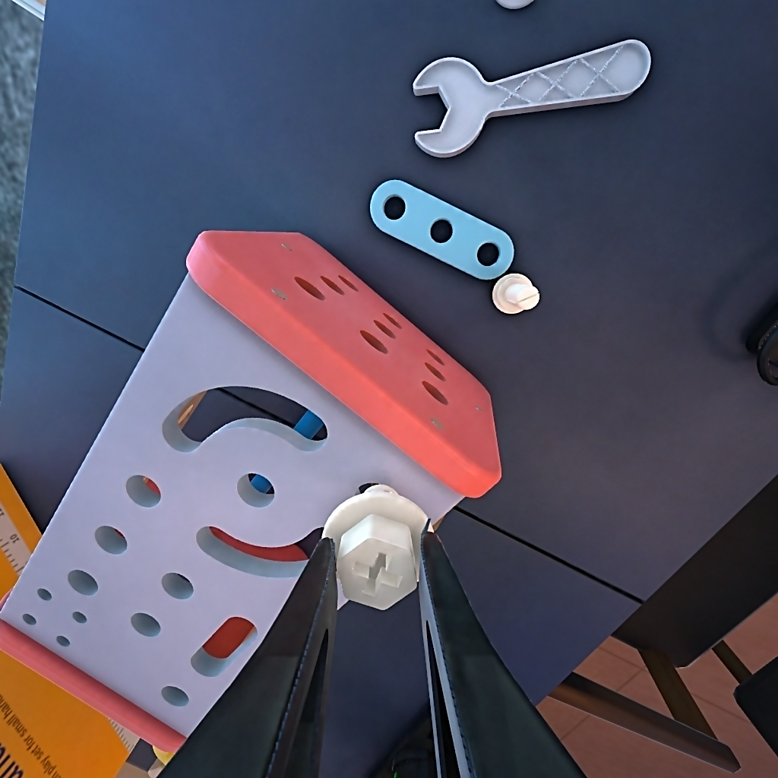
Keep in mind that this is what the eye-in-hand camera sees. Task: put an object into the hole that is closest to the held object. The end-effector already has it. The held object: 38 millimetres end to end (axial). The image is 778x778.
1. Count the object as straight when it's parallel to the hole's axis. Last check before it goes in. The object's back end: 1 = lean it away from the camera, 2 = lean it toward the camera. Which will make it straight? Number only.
1
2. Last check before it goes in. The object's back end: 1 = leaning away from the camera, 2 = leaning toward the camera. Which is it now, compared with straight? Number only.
2
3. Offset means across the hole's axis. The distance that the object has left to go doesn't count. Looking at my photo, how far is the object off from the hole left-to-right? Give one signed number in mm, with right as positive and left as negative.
+2.0 mm
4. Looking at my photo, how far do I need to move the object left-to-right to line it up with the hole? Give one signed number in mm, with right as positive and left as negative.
-2.0 mm
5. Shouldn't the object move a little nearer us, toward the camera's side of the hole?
No
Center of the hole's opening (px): (373, 500)
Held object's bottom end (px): (379, 499)
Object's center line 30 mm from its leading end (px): (376, 554)
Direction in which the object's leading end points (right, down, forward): [0.00, -0.21, 0.98]
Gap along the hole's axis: 4.4 mm
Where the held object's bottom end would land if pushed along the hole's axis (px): (381, 492)
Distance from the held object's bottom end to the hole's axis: 5.0 mm
